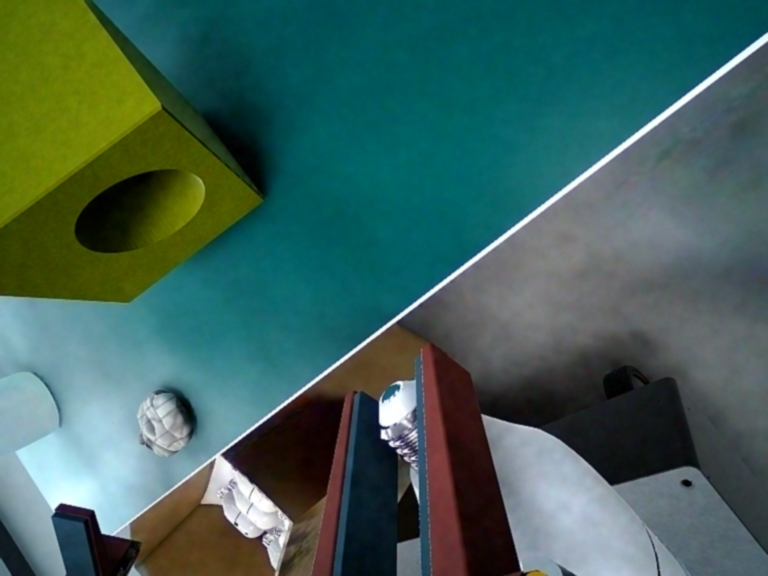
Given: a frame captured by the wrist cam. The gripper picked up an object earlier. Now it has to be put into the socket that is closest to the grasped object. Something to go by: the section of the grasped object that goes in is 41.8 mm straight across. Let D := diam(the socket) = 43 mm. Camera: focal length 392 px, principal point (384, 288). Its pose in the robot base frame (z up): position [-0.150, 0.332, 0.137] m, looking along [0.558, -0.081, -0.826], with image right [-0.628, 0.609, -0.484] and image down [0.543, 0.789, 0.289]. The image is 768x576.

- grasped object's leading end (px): (389, 392)
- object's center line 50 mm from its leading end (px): (485, 488)
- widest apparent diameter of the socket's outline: 138 px
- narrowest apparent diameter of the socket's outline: 70 px
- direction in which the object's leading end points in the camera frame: [-0.67, -0.72, -0.19]
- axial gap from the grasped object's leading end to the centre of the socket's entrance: 0.098 m
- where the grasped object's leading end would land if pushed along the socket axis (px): (214, 159)
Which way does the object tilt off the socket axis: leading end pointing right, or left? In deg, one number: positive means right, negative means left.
-8.9
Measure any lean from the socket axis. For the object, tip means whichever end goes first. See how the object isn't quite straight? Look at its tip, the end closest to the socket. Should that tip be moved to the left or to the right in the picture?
Right
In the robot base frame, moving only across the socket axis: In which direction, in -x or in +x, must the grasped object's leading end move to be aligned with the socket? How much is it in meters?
+x, 0.025 m
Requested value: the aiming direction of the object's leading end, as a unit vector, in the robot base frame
[-0.08, -0.96, 0.27]
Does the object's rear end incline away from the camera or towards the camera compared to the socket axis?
away
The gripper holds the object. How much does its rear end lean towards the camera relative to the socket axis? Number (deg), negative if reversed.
-14.0
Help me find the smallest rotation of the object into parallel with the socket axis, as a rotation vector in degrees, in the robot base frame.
[16, 0, 5]
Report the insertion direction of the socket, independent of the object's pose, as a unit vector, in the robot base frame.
[0.00, -1.00, 0.00]
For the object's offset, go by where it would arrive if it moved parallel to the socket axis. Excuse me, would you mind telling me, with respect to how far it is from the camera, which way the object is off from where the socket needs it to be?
Too near the camera
